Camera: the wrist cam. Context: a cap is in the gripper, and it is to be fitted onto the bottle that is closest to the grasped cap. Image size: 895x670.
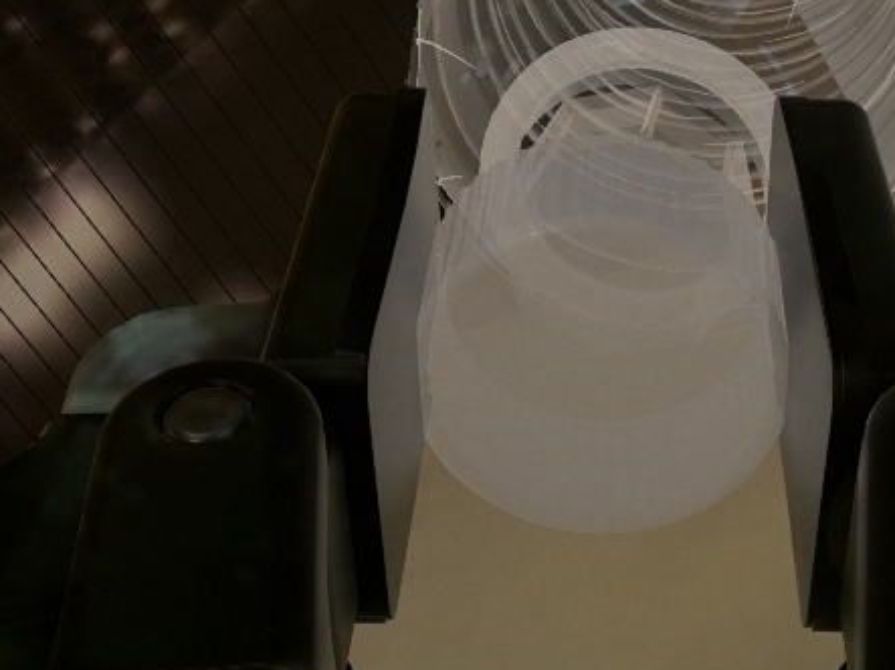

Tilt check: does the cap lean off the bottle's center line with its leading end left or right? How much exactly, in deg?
Left, 7.7°
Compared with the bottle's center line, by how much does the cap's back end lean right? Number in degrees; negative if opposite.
7.7
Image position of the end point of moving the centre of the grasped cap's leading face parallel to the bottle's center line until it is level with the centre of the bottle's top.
[626, 216]
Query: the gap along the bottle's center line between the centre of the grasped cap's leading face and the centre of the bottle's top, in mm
14.7 mm
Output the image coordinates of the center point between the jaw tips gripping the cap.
[601, 203]
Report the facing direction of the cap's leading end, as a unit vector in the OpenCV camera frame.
[0.04, -0.49, 0.87]
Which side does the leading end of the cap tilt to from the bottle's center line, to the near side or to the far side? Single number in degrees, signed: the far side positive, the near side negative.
-1.4
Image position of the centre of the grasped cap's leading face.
[602, 293]
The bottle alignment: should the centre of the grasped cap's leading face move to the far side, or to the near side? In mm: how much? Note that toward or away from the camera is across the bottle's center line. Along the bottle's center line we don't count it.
Far side, 2.8 mm
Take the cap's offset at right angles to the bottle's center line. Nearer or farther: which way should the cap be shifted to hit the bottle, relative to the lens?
Farther
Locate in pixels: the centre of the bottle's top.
[622, 244]
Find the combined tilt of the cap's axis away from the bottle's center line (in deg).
7.9°
